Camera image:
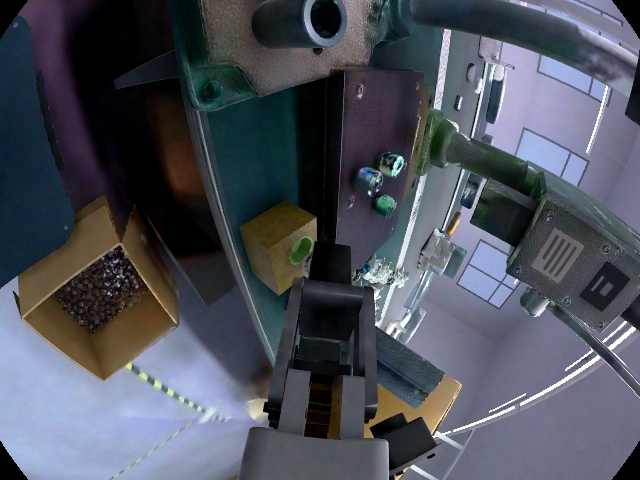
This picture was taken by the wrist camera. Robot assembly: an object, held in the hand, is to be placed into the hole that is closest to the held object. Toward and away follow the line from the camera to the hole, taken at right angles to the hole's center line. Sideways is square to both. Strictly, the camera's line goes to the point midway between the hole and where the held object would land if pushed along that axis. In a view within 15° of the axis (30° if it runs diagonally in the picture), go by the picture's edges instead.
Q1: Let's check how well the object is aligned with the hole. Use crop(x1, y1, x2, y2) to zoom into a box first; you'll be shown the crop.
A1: crop(230, 200, 330, 300)
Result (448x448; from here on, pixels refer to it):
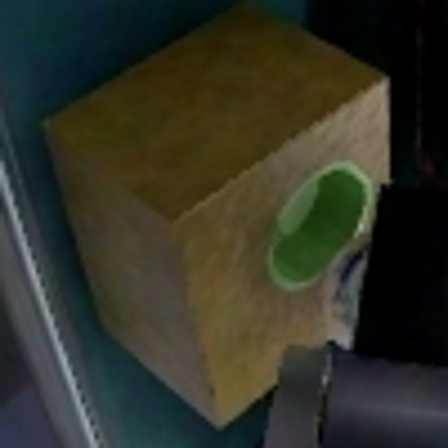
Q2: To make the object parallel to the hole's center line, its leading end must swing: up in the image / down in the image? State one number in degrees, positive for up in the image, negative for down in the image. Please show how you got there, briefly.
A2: Leading end at (343, 270)
10 mm back along its center line: (394, 302)
If it were straight, that would be at (391, 303)
The difference has a component of 2.2 px up in the image
At about 6.75 px/mm, that's 2.2 / 6.75 = 0.3 mm
Its rear end leans asin(0.3 / 10) = 2° that way, so its leading end points down in the image
So: +2
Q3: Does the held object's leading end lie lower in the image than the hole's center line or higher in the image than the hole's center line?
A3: Lower
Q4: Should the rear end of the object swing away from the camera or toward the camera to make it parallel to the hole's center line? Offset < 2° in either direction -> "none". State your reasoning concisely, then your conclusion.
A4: Leading end at (343, 270)
10 mm back along its center line: (394, 302)
If it were straight, that would be at (391, 303)
The difference has a component of 2.2 px away from the camera
At about 3.08 px/mm, that's 2.2 / 3.08 = 0.7 mm
Its rear end leans asin(0.7 / 10) = 4° that way, so its leading end points toward the camera
So: Toward
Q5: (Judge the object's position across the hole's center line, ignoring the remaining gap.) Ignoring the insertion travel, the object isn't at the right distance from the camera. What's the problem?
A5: It's too close to the camera.
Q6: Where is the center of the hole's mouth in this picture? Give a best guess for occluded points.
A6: (320, 226)
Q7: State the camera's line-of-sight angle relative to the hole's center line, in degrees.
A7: 58°
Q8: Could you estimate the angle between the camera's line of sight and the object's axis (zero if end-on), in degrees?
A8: 64°
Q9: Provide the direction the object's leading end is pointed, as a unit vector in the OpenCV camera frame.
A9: [-0.78, -0.45, 0.44]
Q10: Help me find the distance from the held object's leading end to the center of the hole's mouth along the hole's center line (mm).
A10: 10.2 mm
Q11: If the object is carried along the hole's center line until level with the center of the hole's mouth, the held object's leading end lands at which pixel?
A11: (296, 238)
